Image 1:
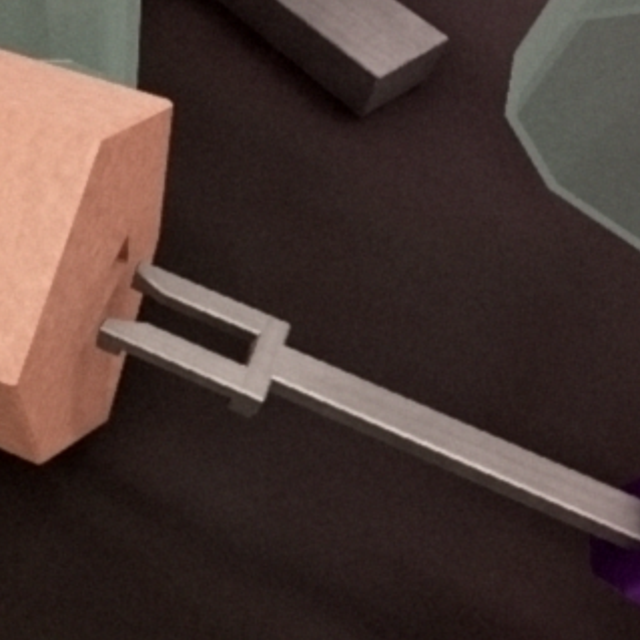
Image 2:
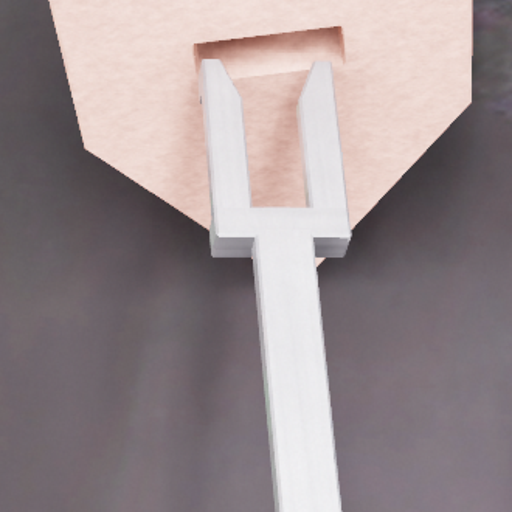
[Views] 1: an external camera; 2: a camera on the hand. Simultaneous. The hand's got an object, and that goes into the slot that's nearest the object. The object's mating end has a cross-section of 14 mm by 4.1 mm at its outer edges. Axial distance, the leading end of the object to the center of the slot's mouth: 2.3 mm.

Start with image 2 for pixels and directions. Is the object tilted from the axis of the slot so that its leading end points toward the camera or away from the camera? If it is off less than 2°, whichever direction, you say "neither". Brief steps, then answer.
If it were straight, the object would be seen about 49° from end-on
It's seen about 54° from end-on
Its tail end leans 54 - 49 = 5° away from the camera, so its leading end points toward the camera
=> Toward

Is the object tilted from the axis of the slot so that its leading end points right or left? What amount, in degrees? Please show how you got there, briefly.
Leading end at (264, 69)
30 mm back along its center line: (288, 314)
If it were straight, that would be at (290, 300)
The difference has a component of 3.7 px left
At about 9.98 px/mm, that's 3.7 / 9.98 = 0.4 mm
Its tail end leans asin(0.4 / 30) = 1° that way, so its leading end points right
=> 1° right

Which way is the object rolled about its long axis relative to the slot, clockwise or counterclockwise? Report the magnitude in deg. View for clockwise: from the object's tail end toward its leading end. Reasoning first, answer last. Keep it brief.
Across its leading end, its midline runs from (199, 68) to (329, 70)
Matched to the slot, that would run from (199, 77) to (329, 62)
So it's rolled about 12° clockwise
=> 12° clockwise
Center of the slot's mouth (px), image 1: (104, 293)
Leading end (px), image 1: (117, 302)
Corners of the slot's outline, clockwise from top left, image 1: (128, 232), (127, 262), (79, 354), (77, 329)
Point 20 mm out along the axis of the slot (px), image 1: (246, 346)
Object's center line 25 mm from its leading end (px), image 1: (294, 379)
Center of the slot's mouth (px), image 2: (269, 54)
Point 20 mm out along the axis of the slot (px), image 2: (286, 203)
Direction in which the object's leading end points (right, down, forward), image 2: [-0.08, -0.90, 0.42]
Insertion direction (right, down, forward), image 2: [-0.08, -0.86, 0.50]
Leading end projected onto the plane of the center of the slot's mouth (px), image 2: (262, 53)
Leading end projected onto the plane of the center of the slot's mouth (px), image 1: (102, 296)
